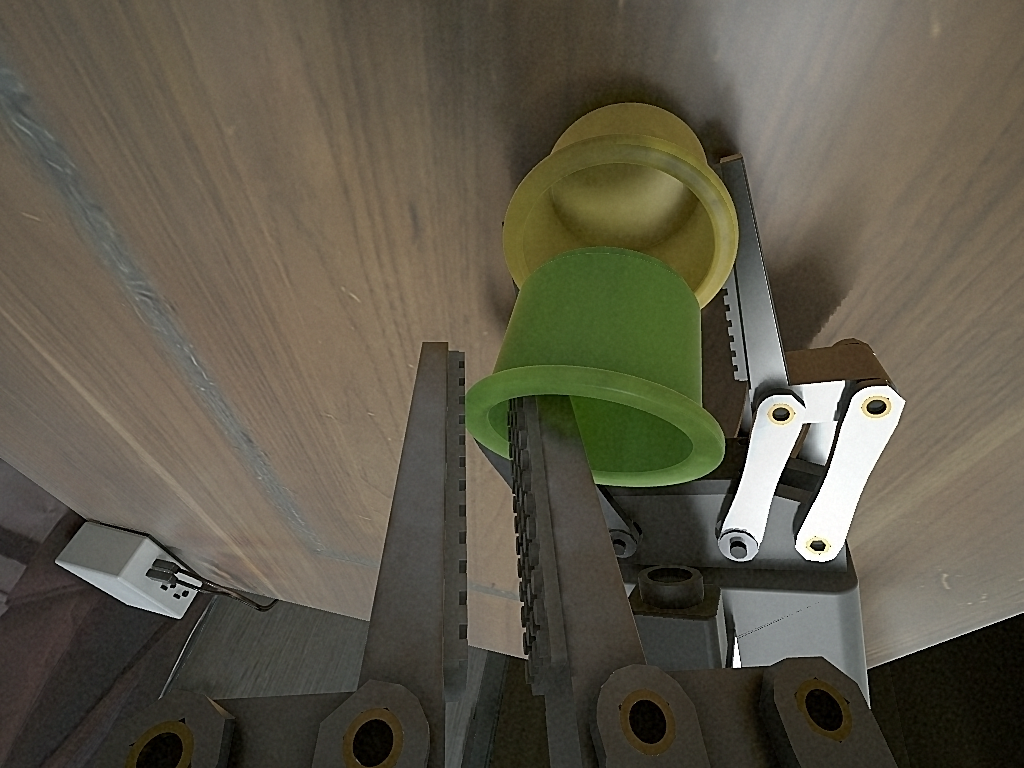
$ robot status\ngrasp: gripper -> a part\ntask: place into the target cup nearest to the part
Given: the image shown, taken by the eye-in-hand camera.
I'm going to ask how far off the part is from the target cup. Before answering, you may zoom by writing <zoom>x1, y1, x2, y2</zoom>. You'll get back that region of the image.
<zoom>350, 70, 770, 490</zoom>
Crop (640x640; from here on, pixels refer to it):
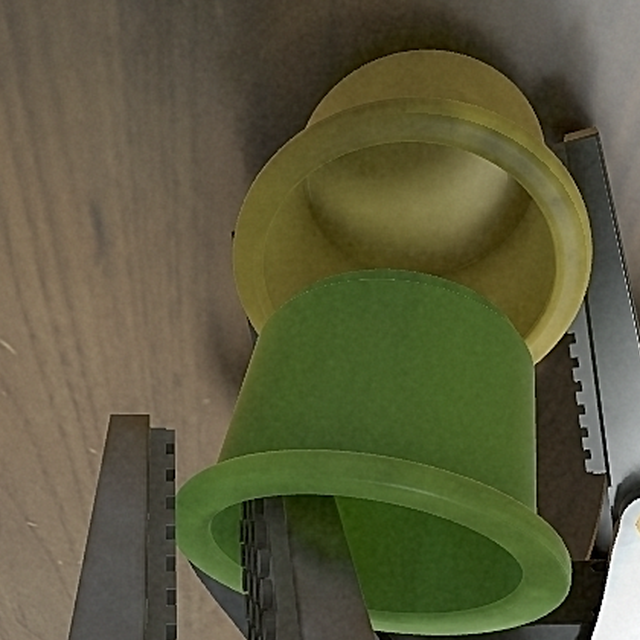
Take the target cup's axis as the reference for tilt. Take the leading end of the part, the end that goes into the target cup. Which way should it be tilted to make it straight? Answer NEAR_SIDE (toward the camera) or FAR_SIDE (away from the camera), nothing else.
FAR_SIDE
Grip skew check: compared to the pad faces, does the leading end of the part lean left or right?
Right
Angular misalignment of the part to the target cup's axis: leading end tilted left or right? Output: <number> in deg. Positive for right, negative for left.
1
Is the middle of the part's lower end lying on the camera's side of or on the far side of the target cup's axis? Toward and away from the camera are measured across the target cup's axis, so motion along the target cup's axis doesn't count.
Far side
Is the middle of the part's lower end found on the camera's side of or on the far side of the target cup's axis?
Far side
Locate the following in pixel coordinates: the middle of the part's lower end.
(392, 354)
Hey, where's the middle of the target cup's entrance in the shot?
(402, 283)
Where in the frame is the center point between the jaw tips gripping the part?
(209, 495)
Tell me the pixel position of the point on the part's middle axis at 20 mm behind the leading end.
(373, 473)
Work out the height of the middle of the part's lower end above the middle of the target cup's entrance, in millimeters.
15
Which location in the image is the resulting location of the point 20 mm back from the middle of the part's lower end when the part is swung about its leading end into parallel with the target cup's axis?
(379, 454)
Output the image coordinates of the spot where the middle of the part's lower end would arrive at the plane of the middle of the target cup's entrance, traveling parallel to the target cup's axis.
(401, 293)
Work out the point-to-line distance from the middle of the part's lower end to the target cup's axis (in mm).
2
